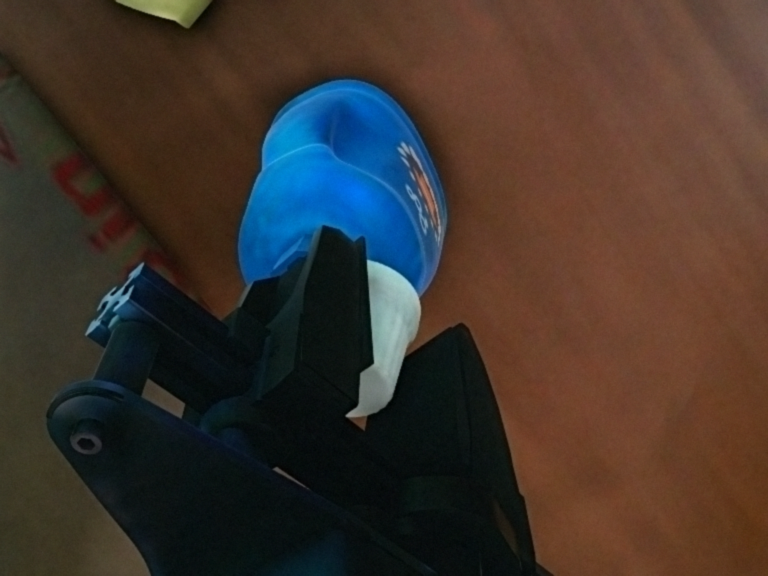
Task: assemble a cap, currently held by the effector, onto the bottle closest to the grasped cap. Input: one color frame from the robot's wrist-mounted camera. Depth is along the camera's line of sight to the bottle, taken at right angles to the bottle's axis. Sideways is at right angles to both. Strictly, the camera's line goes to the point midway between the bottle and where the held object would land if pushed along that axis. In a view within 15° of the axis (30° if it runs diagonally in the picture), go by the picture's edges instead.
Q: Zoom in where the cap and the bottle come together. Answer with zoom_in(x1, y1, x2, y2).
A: zoom_in(220, 170, 520, 470)
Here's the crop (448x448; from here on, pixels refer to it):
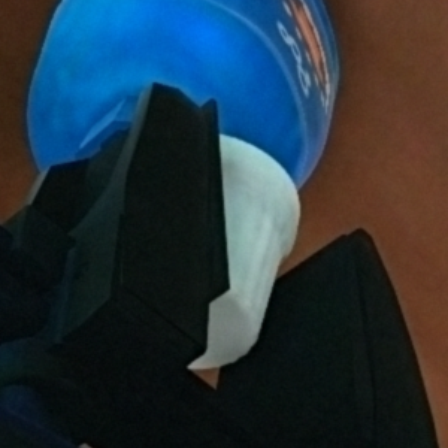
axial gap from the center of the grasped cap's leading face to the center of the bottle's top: 6 mm

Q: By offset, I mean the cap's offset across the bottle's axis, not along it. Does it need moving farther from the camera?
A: Yes.

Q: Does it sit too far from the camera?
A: No.
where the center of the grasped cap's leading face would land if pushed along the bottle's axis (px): (215, 182)

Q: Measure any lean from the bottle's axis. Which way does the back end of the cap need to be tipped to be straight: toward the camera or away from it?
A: The back end needs to be tipped toward the camera.
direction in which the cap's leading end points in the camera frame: [0.15, -0.69, 0.71]
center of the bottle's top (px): (138, 183)
